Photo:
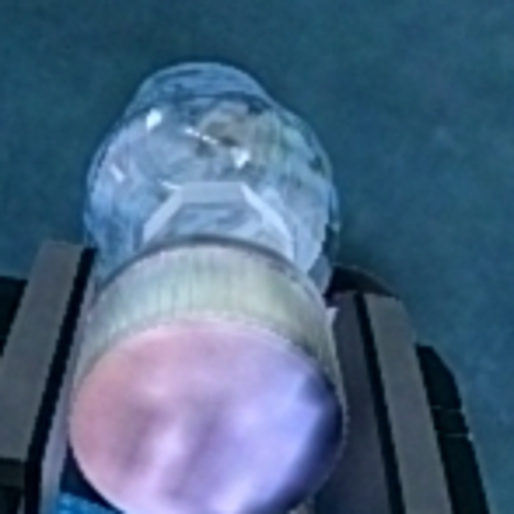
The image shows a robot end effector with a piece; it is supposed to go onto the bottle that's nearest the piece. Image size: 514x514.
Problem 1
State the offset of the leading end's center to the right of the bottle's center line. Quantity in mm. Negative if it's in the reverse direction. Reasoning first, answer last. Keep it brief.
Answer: Leading end at (207, 343), bottle at (218, 275)
Gap along the axis ≈ 30.8 mm
Pushed straight on, it lands at (203, 272)
Its miss has a component of 14.8 px to the left
Scale that way ≈ 6.03 px/mm
Offset = 14.8 / 6.03 = 2.5 mm
=> -2.5
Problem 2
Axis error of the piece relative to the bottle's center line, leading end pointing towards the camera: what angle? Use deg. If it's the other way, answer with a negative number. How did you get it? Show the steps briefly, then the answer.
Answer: If it were straight, the piece would be seen about 23° from end-on
It's seen about 32° from end-on
Its tail end leans 32 - 23 = 9° further from the camera, so its leading end points nearer to the camera
=> 9
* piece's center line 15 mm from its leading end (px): (207, 413)
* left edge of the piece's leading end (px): (85, 352)
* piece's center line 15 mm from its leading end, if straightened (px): (210, 394)
